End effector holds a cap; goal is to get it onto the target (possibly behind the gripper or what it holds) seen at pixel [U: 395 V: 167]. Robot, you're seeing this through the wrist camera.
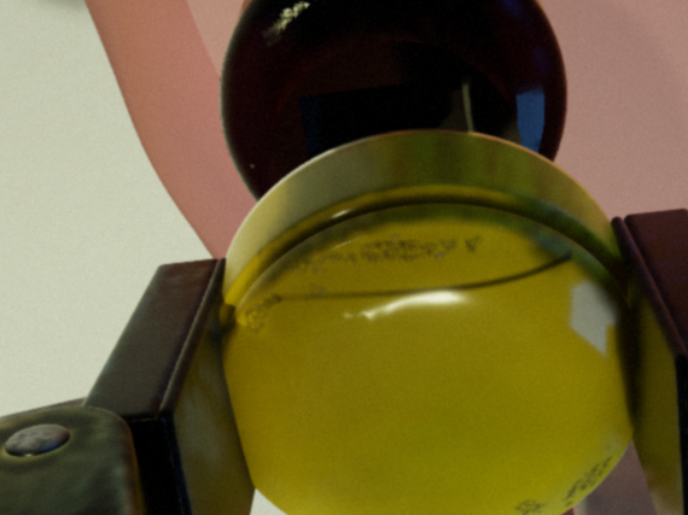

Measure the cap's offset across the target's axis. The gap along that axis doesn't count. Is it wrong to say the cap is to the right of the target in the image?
No

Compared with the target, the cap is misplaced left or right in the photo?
Right

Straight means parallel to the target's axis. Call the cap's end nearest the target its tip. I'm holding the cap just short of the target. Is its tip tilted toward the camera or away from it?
Toward the camera.
